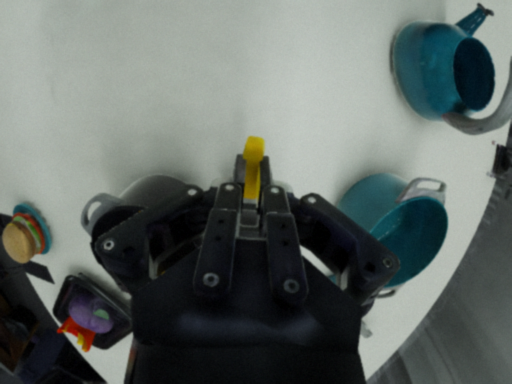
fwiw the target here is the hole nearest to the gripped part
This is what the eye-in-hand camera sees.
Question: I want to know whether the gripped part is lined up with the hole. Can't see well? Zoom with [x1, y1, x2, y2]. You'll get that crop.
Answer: [160, 130, 290, 260]
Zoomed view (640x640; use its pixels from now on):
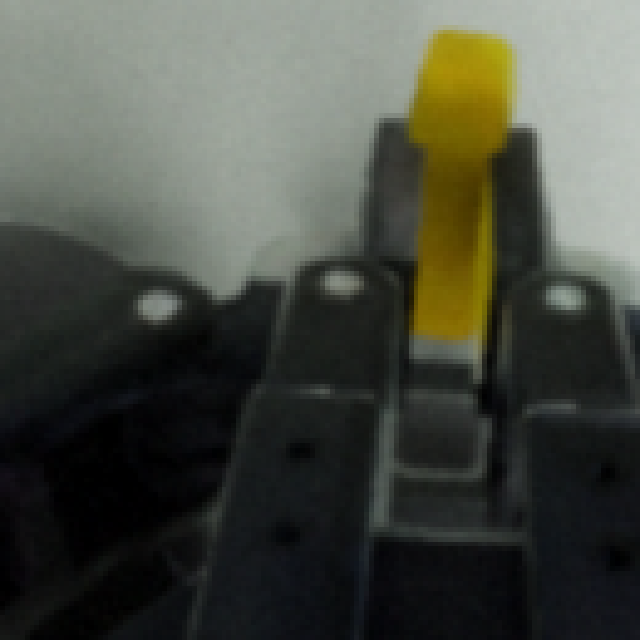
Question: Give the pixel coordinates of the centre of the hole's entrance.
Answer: (435, 434)
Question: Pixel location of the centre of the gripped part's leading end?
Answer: (441, 318)
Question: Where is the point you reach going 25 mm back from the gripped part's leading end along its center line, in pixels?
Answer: (451, 209)
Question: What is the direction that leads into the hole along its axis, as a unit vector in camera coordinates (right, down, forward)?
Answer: [-0.07, 0.66, 0.75]
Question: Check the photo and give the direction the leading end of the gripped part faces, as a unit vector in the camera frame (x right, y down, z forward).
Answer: [-0.08, 0.62, 0.78]
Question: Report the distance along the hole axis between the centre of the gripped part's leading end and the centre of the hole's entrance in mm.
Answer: 23.8 mm
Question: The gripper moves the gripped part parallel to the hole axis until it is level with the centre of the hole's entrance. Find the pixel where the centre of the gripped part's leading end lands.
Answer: (434, 406)
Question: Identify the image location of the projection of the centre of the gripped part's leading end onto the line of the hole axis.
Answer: (442, 346)
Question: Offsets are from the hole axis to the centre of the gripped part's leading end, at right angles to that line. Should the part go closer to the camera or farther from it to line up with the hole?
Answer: Closer
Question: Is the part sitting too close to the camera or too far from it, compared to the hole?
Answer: Too far
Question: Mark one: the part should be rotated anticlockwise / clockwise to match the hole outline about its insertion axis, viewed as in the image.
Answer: anticlockwise
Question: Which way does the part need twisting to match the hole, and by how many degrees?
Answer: Counterclockwise, 8.7°
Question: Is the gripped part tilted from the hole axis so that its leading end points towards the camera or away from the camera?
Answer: Away
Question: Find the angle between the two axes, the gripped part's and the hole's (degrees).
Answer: 2.6
